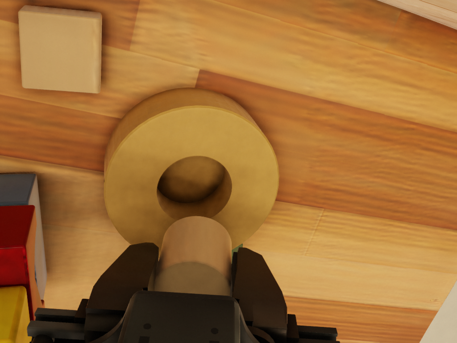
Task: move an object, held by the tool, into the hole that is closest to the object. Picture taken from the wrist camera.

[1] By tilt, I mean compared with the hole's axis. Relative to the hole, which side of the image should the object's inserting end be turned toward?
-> Left
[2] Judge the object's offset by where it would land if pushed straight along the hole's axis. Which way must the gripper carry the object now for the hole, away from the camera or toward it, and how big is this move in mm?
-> Toward the camera, 16.0 mm.
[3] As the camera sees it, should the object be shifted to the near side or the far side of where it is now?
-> the near side
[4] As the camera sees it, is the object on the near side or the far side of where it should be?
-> the far side
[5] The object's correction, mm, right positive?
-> 5.6 mm
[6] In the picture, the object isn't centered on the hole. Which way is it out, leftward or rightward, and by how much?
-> Leftward, 5.6 mm
